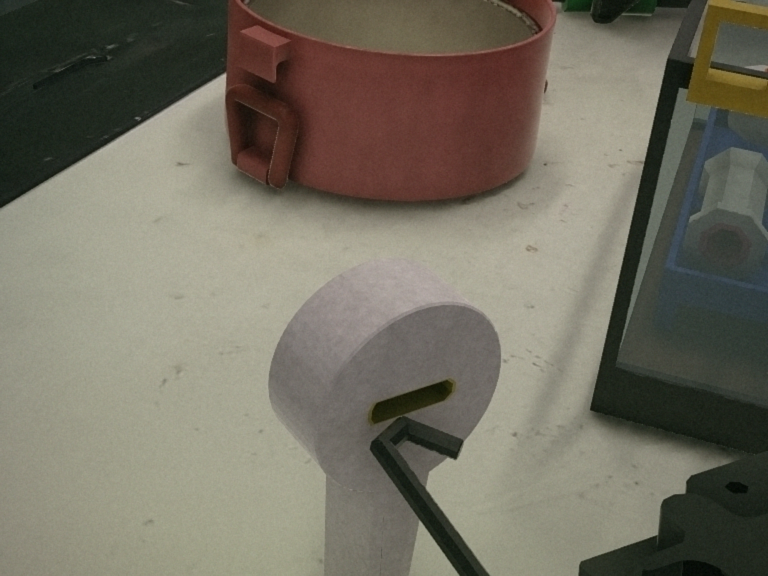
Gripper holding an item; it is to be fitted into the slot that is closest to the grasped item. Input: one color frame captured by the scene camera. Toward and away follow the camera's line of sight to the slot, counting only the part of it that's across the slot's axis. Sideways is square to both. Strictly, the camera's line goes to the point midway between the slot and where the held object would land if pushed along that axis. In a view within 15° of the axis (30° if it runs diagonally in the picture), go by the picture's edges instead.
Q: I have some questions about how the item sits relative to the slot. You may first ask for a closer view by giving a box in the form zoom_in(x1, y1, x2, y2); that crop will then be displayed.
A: zoom_in(270, 136, 710, 576)
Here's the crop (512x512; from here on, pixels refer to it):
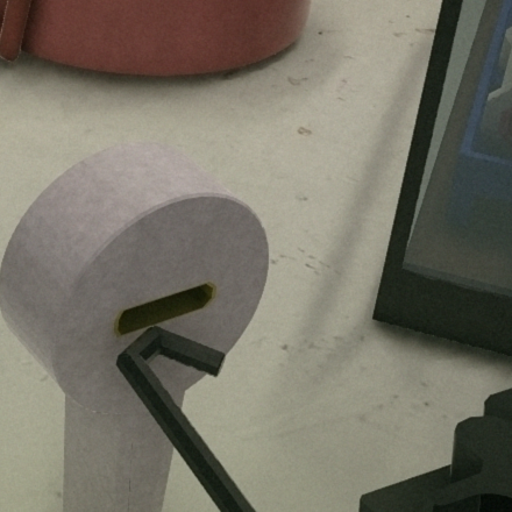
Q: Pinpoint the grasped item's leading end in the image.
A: (147, 331)
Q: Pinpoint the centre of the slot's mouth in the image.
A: (166, 308)
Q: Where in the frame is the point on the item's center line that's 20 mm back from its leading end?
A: (199, 399)
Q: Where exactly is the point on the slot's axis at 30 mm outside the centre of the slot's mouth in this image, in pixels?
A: (260, 399)
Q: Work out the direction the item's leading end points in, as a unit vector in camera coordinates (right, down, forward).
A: [-0.46, -0.54, 0.71]
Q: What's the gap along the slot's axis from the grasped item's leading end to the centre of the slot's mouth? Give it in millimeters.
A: 4.3 mm
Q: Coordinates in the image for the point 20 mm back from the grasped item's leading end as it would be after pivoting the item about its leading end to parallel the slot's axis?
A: (209, 393)
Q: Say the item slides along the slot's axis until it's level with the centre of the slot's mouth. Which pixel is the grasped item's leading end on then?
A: (135, 319)
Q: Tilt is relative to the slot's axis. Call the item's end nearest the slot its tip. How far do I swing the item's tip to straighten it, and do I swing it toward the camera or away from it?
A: 2°, toward the camera
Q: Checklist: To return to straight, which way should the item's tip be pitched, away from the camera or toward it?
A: The tip should be pitched 2° toward the camera.
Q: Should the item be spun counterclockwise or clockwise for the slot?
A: Counterclockwise
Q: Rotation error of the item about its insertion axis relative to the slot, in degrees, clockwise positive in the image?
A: +6
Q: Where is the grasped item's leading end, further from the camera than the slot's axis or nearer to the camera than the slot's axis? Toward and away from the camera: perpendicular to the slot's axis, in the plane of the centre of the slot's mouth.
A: Nearer
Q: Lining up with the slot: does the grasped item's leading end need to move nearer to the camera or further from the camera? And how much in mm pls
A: 4.5 mm further
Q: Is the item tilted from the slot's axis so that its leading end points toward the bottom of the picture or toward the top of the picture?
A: Up
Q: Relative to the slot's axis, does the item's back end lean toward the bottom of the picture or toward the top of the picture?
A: Down
